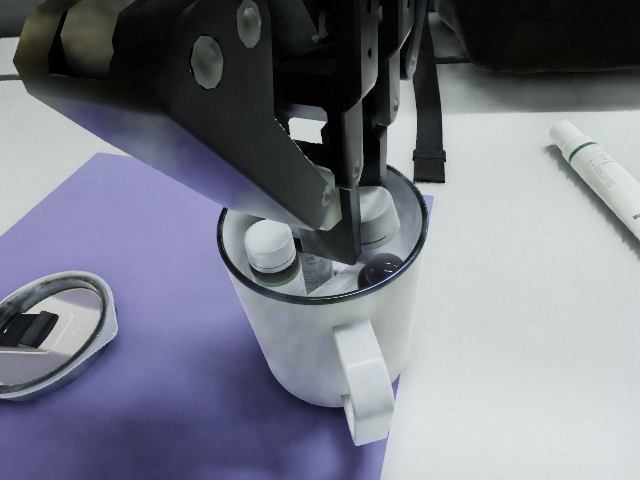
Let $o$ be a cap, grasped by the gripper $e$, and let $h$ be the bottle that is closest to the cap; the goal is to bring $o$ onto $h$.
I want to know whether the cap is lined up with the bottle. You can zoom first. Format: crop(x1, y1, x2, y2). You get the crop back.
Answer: crop(310, 180, 440, 310)
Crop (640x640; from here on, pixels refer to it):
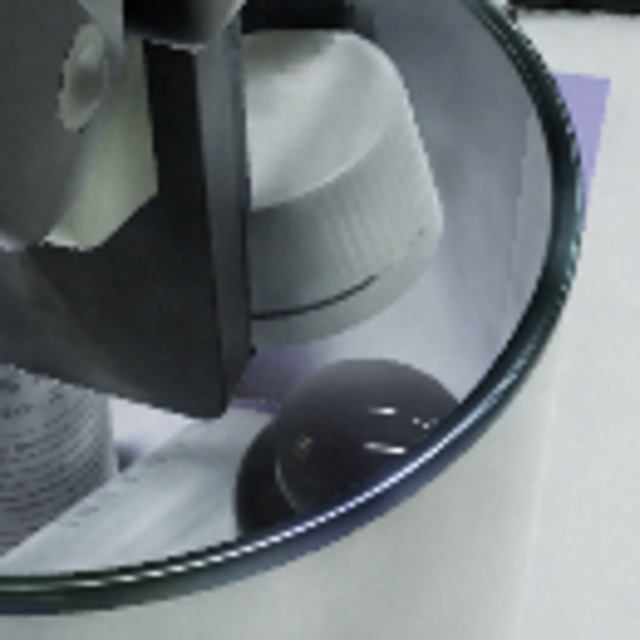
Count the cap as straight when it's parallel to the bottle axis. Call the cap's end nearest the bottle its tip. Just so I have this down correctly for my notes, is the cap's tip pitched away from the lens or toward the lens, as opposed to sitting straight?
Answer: Toward
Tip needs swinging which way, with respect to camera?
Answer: Away from the camera.
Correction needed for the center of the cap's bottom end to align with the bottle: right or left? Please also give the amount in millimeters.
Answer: right, 6 mm
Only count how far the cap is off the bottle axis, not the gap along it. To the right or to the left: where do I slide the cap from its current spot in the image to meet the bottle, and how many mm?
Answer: To the right, 6 mm
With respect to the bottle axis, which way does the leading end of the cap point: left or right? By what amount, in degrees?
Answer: right, 14.4 deg
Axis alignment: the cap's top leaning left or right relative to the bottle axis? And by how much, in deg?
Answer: left, 14.4 deg
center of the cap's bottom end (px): (301, 248)
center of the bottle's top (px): (371, 429)
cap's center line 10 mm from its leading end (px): (267, 149)
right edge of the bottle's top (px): (468, 432)
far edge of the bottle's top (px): (371, 357)
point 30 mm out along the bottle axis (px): (382, 173)
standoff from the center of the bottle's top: 22 mm
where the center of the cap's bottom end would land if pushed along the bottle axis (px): (300, 430)
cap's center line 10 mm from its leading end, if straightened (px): (301, 152)
